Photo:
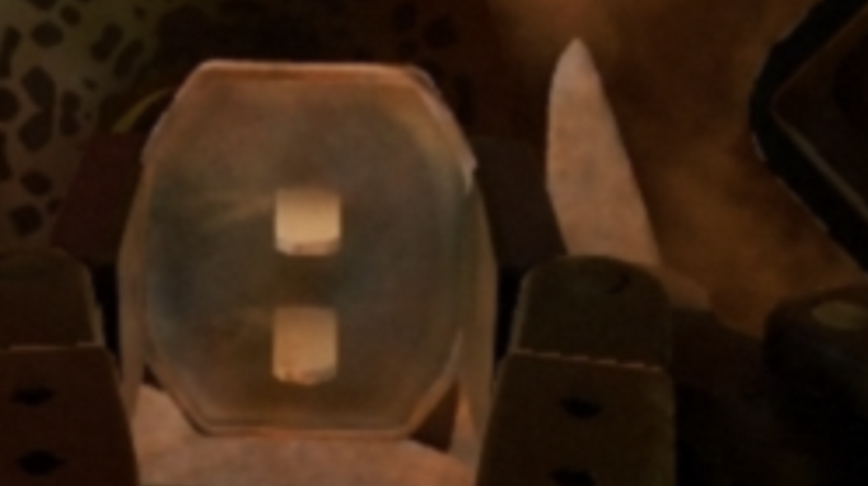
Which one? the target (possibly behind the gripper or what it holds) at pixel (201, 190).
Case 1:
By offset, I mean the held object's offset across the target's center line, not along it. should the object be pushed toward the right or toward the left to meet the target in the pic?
toward the left
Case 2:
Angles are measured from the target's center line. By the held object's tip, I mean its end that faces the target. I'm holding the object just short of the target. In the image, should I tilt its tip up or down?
Down
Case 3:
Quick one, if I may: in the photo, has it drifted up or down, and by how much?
Down, 2.3 mm
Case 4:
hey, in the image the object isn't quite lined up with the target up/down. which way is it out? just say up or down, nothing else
down
